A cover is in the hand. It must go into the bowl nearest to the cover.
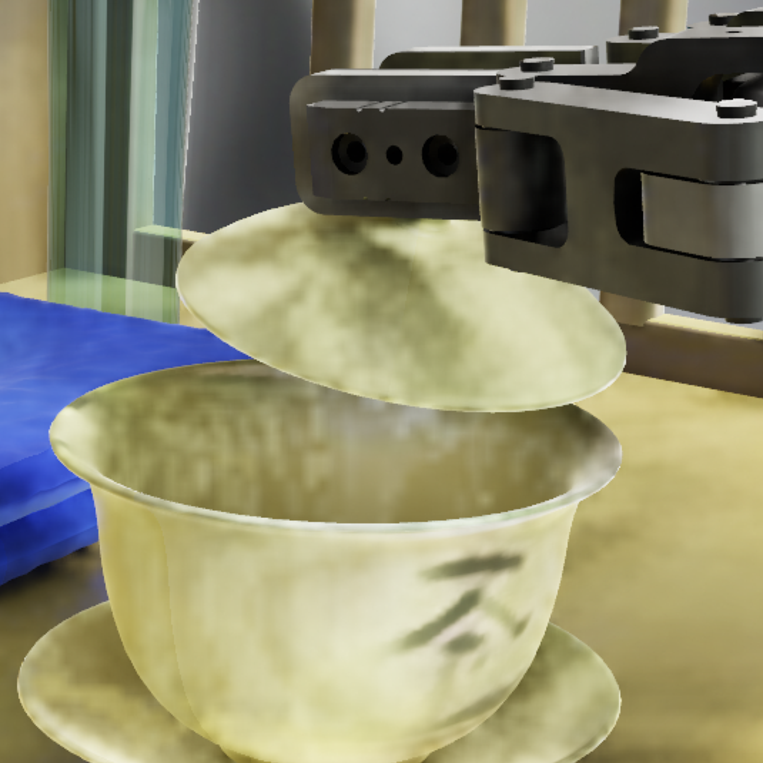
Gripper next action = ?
Swing the cover's top 8 degrees left and 9 degrees away from the camera, pivoting on its lower end. Shift the cover 9.8 mm left and 19.2 mm towards the camera. Then push it straight in.
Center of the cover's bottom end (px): (402, 312)
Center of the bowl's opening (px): (335, 436)
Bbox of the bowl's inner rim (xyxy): [71, 367, 600, 521]
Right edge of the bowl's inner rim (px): (601, 447)
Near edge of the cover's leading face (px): (395, 405)
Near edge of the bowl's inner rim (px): (327, 520)
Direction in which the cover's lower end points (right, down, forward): [-0.19, 0.91, 0.38]
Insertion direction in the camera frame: [-0.05, 0.97, 0.24]
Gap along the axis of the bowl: 15.9 mm
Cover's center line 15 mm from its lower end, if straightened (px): (406, 222)
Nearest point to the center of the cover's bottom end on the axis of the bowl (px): (339, 338)
